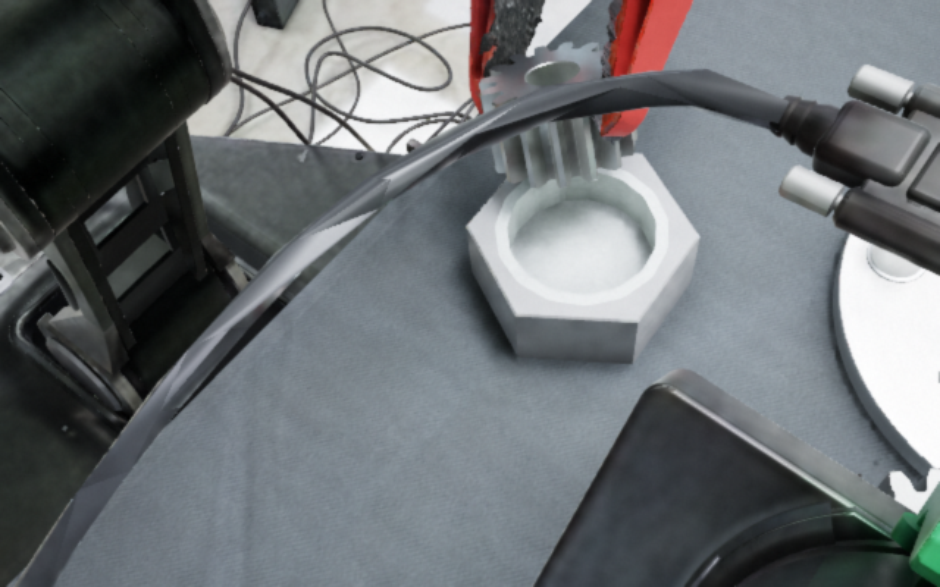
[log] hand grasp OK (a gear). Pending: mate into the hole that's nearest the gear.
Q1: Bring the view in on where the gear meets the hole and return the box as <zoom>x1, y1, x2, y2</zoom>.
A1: <zoom>430, 0, 800, 370</zoom>
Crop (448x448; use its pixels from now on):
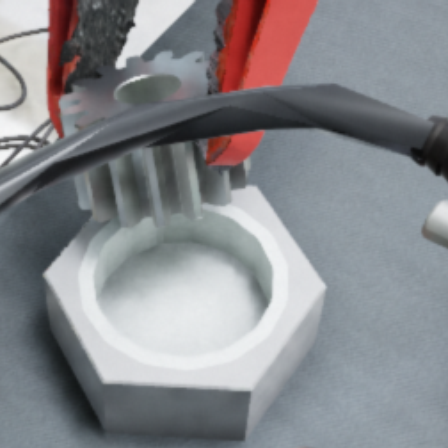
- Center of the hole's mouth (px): (183, 279)
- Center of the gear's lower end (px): (163, 184)
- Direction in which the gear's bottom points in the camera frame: [0.20, 0.80, 0.57]
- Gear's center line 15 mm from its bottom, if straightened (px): (163, 143)
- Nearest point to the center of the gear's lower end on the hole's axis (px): (183, 252)
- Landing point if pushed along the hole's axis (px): (163, 212)
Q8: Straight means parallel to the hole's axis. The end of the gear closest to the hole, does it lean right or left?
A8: It leans right.
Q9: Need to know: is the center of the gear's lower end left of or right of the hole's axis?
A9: Left
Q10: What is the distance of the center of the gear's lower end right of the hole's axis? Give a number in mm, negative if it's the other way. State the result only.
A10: -5
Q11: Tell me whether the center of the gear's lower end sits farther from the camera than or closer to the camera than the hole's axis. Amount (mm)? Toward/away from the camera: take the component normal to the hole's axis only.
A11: 20 mm farther
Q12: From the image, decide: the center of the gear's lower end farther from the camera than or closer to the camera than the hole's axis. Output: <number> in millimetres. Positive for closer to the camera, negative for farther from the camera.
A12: -20
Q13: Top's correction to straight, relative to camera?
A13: 23° toward the camera.
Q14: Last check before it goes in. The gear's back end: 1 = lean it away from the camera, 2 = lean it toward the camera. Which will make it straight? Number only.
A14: 2
